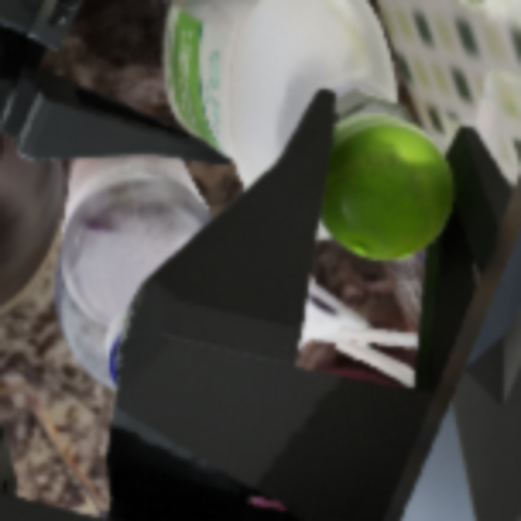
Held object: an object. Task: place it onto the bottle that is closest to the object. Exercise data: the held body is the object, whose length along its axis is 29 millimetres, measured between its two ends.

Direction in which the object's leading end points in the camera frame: [-0.19, -0.07, 0.98]
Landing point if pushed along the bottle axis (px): (354, 164)
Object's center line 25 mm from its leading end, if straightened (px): (415, 208)
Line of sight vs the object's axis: 10°
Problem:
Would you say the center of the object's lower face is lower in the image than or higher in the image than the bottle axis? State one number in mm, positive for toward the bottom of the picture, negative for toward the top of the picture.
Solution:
4.2
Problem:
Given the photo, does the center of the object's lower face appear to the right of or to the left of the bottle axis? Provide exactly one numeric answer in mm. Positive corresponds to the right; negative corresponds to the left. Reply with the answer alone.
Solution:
-5.0
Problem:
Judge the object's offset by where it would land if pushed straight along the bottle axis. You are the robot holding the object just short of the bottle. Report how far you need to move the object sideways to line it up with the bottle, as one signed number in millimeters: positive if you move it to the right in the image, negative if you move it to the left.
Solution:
+5.0 mm
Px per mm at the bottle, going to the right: 4.3
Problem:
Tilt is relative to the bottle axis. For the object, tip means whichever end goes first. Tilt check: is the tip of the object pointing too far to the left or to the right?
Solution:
right
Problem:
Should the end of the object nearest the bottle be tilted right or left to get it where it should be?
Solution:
left
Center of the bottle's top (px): (375, 144)
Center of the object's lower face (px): (371, 176)
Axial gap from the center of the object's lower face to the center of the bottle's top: 11.5 mm
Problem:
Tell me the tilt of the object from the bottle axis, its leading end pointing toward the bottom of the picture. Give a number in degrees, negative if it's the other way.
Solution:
6
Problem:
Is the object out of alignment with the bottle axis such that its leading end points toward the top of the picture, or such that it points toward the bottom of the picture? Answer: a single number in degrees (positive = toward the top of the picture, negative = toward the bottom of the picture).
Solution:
-6
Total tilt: 14°
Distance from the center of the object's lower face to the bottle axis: 6.5 mm
